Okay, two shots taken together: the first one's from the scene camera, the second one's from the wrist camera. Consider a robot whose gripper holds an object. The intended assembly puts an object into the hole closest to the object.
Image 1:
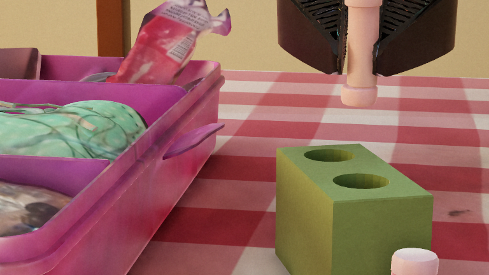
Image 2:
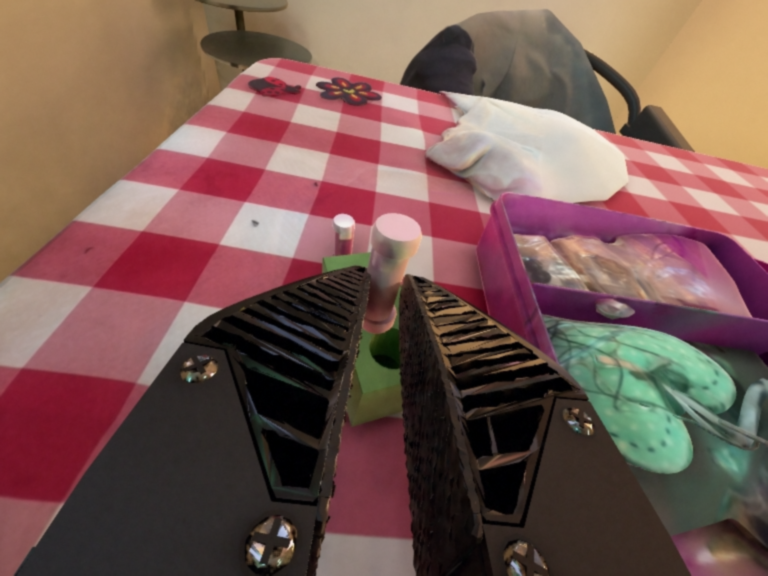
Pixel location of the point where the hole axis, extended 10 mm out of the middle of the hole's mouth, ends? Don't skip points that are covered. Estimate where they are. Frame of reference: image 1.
(330, 127)
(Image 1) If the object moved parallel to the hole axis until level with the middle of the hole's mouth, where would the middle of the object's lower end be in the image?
(357, 155)
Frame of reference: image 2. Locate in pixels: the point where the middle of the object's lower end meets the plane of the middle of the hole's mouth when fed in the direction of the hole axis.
(367, 346)
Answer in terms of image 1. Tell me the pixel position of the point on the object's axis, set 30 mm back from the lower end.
(361, 16)
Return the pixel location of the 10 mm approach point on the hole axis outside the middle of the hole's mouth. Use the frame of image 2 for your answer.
(397, 334)
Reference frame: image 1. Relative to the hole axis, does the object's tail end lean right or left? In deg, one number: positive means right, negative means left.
0.2
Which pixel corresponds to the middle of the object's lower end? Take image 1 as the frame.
(358, 102)
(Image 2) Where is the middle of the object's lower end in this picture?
(375, 320)
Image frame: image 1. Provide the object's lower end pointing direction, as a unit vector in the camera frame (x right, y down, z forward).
[0.00, 0.96, 0.29]
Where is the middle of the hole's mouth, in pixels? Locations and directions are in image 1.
(329, 155)
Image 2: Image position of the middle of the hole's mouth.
(392, 347)
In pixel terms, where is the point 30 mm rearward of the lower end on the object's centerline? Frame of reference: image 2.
(392, 254)
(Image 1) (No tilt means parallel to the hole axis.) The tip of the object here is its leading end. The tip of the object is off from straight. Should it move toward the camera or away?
toward
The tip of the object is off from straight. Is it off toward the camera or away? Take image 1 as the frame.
away
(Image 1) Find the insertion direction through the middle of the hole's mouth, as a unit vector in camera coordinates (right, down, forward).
[0.00, 0.97, 0.23]
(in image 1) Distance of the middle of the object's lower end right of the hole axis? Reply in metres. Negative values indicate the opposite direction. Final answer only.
0.0096
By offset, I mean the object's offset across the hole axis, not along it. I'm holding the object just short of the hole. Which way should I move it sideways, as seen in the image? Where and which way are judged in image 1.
Left.
